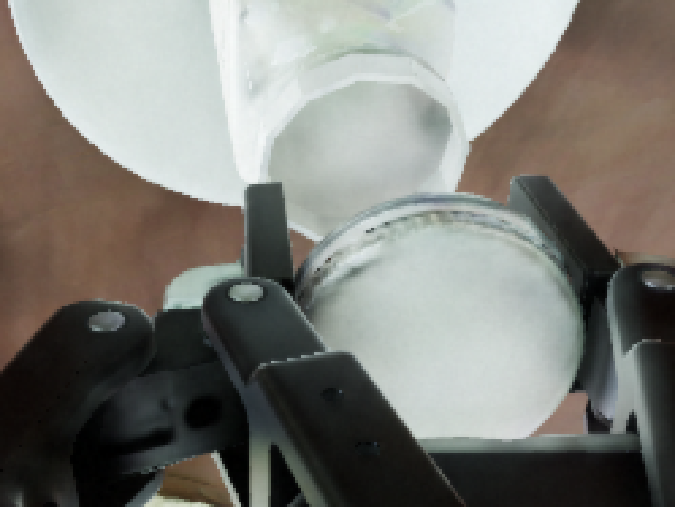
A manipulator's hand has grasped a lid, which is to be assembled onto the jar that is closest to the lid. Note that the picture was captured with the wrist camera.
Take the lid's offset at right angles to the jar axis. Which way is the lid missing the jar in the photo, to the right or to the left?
It's missing it to the right.
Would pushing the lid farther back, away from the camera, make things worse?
Yes
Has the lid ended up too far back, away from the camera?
Yes
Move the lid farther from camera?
No
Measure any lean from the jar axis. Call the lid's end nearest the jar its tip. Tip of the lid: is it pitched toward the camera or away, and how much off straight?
Away, 15.7°
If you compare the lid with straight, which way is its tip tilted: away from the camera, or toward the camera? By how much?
Away from the camera, 15.7 degrees
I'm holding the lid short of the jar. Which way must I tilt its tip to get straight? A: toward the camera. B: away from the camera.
A
